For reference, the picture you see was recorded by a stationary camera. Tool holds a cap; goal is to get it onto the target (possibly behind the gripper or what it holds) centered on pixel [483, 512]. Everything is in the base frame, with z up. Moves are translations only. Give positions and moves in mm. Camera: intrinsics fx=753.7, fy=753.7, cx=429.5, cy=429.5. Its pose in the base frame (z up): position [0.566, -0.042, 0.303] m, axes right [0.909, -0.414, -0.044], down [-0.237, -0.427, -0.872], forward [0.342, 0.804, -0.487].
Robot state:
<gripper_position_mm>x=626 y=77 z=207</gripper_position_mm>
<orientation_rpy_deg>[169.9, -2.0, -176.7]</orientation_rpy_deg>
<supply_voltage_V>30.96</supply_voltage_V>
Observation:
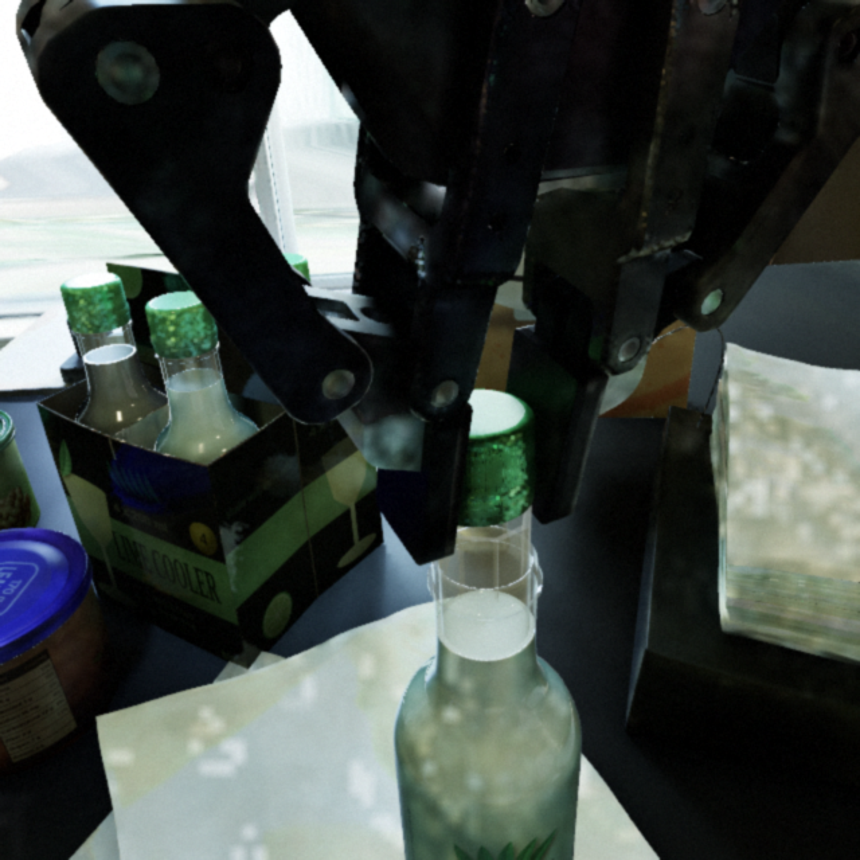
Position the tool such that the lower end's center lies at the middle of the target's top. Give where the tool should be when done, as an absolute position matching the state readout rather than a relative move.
x=626 y=73 z=205

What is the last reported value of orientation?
[169.9, -2.0, -176.7]
